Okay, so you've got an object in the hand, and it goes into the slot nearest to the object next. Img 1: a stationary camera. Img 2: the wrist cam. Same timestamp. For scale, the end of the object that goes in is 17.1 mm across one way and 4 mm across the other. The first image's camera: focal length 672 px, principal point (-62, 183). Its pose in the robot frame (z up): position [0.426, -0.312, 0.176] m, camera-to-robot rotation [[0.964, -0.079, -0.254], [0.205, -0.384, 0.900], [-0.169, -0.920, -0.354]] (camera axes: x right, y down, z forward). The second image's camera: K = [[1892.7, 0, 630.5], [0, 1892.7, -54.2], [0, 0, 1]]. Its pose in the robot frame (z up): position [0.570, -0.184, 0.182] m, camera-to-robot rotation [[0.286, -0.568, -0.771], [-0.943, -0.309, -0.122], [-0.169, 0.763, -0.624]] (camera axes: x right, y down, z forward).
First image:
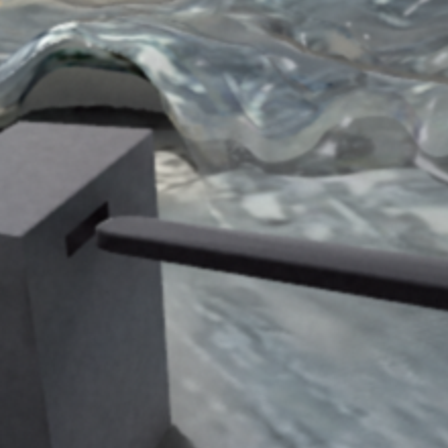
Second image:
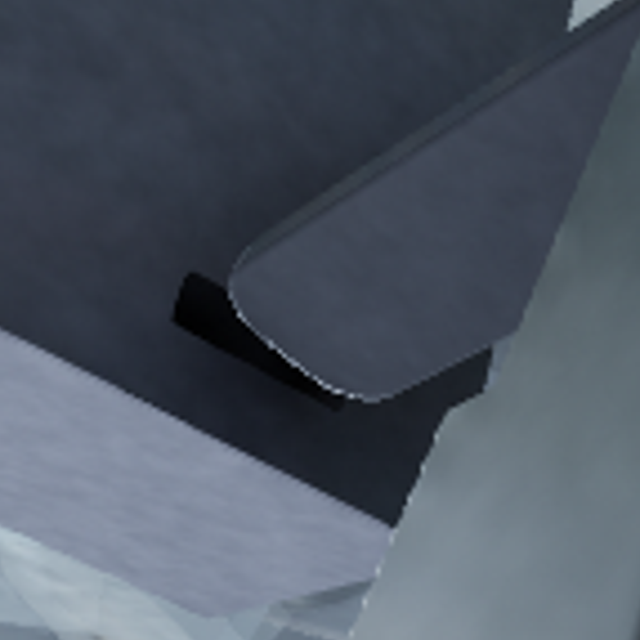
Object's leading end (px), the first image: (102, 230)
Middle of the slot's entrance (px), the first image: (88, 228)
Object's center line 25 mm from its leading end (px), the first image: (233, 250)
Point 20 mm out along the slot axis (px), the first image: (184, 244)
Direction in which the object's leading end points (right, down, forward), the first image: [-0.81, -0.11, 0.57]
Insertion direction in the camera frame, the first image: [-0.76, -0.11, 0.65]
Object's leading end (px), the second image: (289, 337)
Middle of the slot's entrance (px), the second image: (266, 342)
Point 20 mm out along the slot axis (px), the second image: (414, 283)
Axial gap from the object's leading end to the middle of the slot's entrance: 3.3 mm
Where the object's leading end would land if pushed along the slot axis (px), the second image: (266, 346)
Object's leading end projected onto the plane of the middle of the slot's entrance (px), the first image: (87, 227)
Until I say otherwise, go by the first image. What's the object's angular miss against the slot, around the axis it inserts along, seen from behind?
14 degrees clockwise
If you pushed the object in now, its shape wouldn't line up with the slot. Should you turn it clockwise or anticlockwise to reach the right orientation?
Turn it anticlockwise.
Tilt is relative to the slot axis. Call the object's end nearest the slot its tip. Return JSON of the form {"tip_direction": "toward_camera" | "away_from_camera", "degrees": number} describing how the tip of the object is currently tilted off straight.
{"tip_direction": "toward_camera", "degrees": 5}
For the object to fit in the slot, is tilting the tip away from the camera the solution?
Yes
